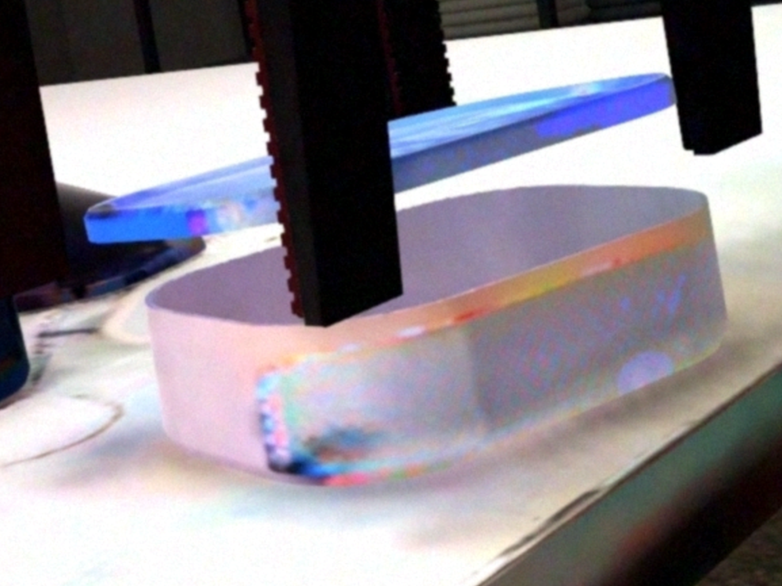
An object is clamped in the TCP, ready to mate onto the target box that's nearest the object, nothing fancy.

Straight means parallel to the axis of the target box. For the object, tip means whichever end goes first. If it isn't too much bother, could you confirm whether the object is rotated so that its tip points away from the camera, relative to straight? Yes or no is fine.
No
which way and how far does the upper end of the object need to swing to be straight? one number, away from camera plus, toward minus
-3°
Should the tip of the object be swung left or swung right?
It should be swung left.
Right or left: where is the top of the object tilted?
left
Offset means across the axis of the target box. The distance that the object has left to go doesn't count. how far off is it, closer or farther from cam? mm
closer, 5.0 mm
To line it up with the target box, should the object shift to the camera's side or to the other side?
the other side
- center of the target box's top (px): (429, 244)
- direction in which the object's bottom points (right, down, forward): [0.22, 0.97, 0.06]
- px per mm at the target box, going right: 4.3
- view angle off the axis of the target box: 79°
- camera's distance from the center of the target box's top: 36.5 cm
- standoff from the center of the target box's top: 20.4 mm
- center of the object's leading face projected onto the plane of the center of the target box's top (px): (400, 253)
